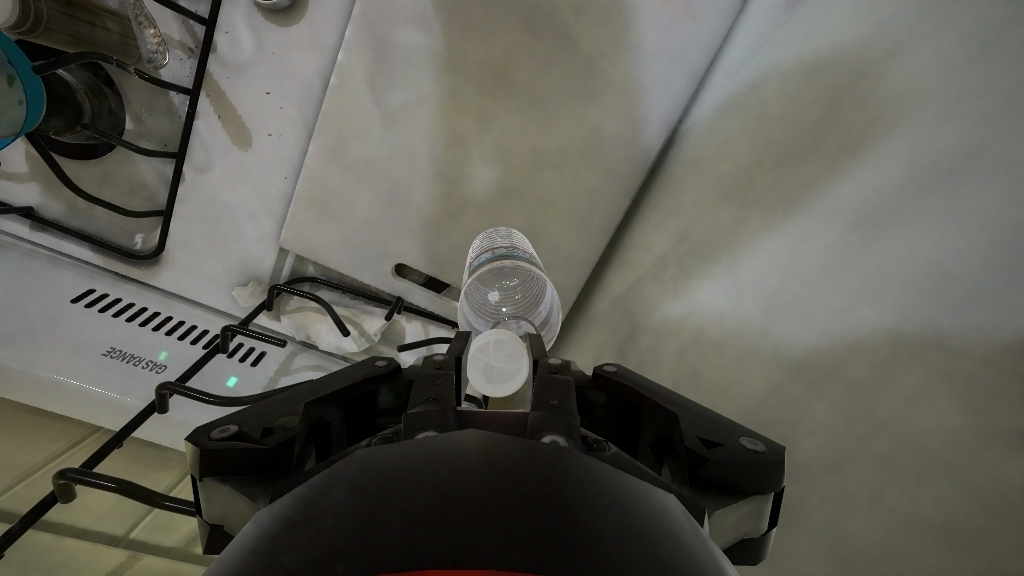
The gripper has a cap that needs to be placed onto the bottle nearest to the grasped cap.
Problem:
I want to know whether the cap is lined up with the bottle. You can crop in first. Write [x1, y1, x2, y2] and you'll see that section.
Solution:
[430, 240, 600, 410]
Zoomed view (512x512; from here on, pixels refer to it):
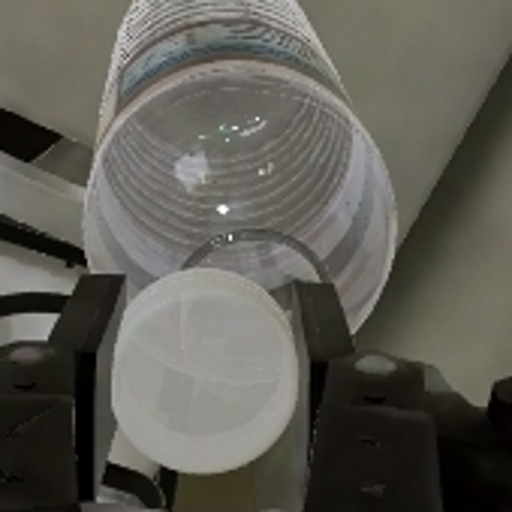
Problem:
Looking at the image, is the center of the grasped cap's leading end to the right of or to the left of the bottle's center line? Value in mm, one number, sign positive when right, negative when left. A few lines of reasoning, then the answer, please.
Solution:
Leading end at (203, 358), bottle at (253, 307)
Gap along the axis ≈ 16.7 mm
Pushed straight on, it lands at (200, 309)
Its miss has a component of 53.0 px left
Scale that way ≈ 5.9 px/mm
Offset = 53.0 / 5.9 = 9.0 mm
Answer: -9.0
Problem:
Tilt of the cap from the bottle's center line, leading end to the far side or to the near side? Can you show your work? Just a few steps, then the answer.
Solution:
Leading end at (203, 358)
10 mm back along its center line: (204, 379)
If it were straight, that would be at (205, 392)
The difference has a component of 12.5 px to the near side
At about 6.02 px/mm, that's 12.5 / 6.02 = 2.1 mm
Its tail end leans asin(2.1 / 10) = 12° that way, so its leading end points to the far side
Answer: far side
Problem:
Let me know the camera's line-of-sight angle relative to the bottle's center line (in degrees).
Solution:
27
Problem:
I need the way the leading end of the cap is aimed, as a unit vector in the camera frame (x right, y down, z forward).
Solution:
[-0.05, -0.11, 0.99]
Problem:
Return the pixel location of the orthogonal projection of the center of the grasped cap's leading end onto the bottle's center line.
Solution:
(261, 356)
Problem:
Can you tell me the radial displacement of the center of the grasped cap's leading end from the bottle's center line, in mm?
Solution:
9.0
